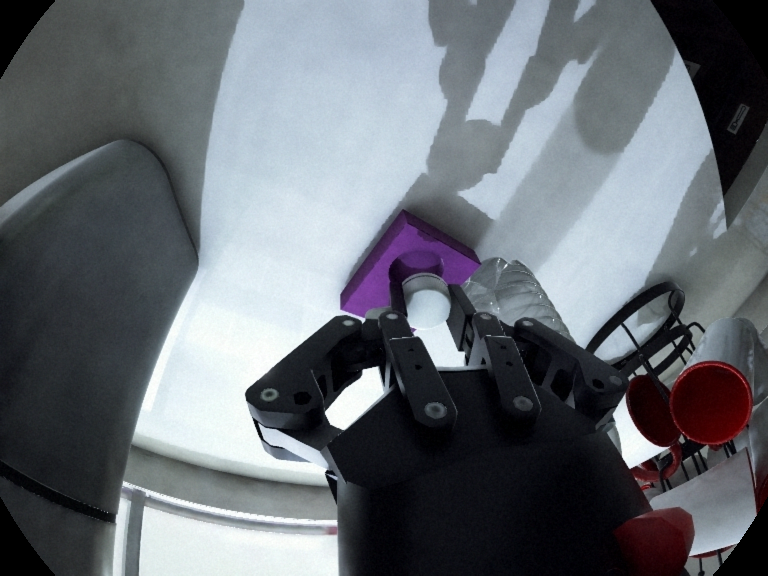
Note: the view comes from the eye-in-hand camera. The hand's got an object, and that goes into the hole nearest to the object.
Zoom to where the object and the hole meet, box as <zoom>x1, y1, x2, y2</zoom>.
<zoom>350, 220, 460, 330</zoom>
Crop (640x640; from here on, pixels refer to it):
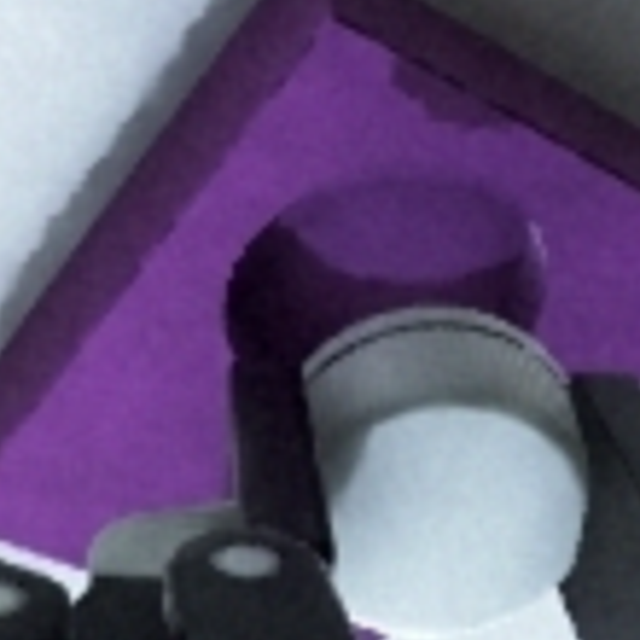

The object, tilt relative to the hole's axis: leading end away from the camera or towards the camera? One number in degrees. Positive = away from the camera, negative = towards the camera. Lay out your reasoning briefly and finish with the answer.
If it were straight, the object would be seen about 46° from end-on
It's seen about 35° from end-on
Its tail end leans 46 - 35 = 11° towards the camera, so its leading end points away from the camera
Answer: +11

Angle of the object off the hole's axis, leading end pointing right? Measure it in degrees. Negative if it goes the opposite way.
+3
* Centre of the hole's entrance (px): [388, 302]
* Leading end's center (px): [425, 436]
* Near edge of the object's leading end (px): [391, 310]
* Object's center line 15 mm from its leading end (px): [442, 526]
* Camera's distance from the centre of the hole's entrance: 19.2 cm
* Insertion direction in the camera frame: [-0.10, -0.67, 0.73]
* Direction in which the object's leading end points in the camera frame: [0.00, -0.54, 0.84]
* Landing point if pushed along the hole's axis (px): [386, 299]
